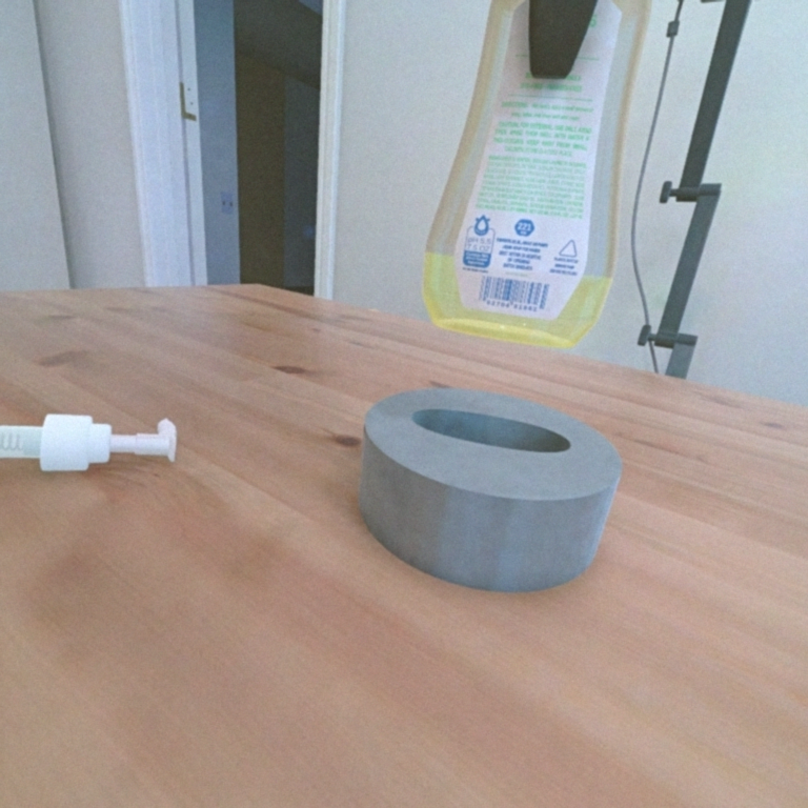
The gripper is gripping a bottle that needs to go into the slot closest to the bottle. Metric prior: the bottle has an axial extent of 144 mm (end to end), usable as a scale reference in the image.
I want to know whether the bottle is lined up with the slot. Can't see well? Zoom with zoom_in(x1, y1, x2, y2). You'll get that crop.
zoom_in(170, 20, 670, 520)
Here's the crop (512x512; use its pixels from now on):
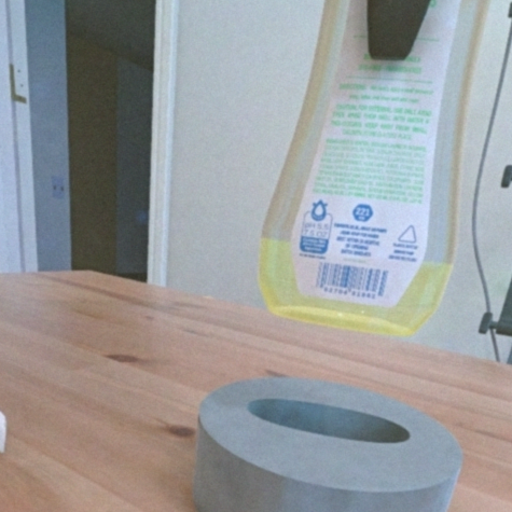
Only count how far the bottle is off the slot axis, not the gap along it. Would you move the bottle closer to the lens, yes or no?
No
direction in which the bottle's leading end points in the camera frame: [-0.12, 0.93, 0.35]
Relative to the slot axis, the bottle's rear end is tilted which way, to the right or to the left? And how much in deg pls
right, 1°
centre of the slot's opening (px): [326, 419]
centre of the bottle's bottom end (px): [339, 320]
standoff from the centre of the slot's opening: 48.6 mm
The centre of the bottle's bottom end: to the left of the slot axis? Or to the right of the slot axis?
left
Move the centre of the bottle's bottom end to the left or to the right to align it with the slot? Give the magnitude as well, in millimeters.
right, 2.2 mm
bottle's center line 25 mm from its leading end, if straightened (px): [350, 260]
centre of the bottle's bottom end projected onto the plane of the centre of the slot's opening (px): [320, 423]
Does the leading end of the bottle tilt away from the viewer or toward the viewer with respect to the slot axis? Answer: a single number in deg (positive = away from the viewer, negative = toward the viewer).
0
